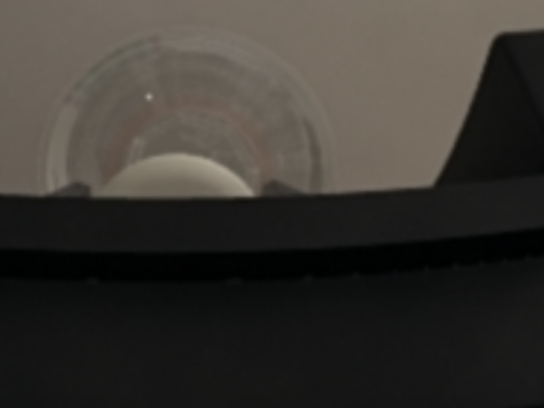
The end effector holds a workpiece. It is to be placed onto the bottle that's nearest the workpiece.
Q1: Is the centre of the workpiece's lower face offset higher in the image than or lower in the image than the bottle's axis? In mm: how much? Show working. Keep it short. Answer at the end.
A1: Leading end at (176, 239), bottle at (190, 179)
Gap along the axis ≈ 8.4 mm
Pushed straight on, it lands at (176, 235)
Its miss has a component of 55.4 px down in the image
Scale that way ≈ 5.72 px/mm
Offset = 55.4 / 5.72 = 9.7 mm
Answer: 9.7 mm lower

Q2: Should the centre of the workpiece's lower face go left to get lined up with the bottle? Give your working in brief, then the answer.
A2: Leading end at (176, 239), bottle at (190, 179)
Gap along the axis ≈ 8.4 mm
Pushed straight on, it lands at (176, 235)
Its miss has a component of 13.6 px left
Scale that way ≈ 5.98 px/mm
Offset = 13.6 / 5.98 = 2.3 mm
Answer: No

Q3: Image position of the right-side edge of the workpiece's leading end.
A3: (265, 239)

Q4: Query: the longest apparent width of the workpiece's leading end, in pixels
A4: 179

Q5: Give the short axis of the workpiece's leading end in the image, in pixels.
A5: 169

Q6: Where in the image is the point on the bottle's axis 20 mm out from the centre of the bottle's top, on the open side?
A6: (191, 185)

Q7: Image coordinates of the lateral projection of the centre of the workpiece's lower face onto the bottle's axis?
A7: (190, 181)
